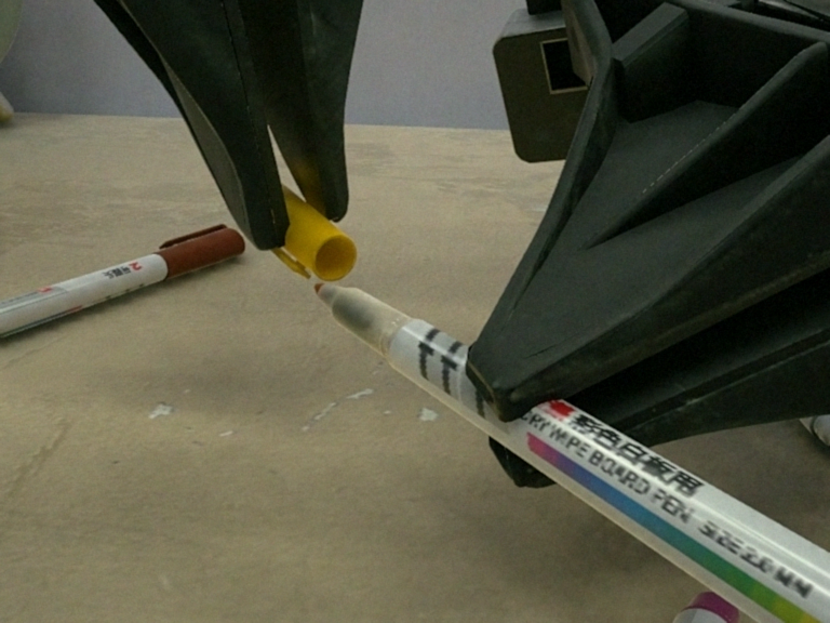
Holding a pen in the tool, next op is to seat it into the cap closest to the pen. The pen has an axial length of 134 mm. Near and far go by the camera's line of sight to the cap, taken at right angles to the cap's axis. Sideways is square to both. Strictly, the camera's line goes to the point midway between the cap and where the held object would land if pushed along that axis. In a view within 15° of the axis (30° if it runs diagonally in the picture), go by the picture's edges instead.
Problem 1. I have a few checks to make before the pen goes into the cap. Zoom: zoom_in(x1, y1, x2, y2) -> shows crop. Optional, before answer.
zoom_in(200, 180, 420, 400)
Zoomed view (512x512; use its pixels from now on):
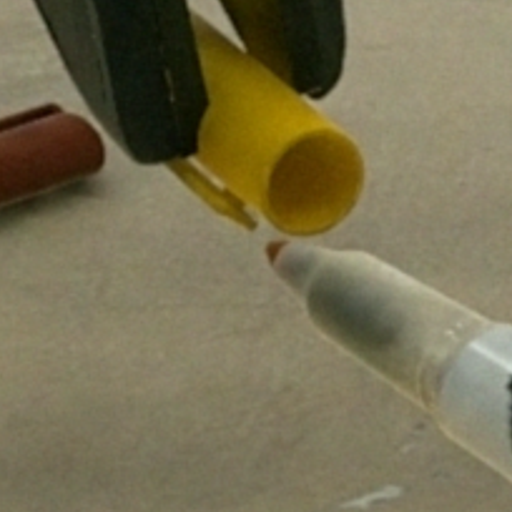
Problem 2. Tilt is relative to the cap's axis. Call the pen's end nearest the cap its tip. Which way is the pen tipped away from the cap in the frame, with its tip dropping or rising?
dropping
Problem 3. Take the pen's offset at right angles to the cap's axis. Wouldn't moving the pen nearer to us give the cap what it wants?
No
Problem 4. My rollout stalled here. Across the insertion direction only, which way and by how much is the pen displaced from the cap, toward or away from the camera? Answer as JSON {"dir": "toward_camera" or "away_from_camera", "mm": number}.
{"dir": "toward_camera", "mm": 3.8}
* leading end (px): [270, 247]
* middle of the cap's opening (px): [313, 183]
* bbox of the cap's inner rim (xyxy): [267, 136, 358, 229]
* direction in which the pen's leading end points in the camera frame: [-0.57, -0.33, 0.75]
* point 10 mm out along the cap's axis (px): [363, 226]
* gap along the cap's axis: 6.9 mm
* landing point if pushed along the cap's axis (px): [237, 216]
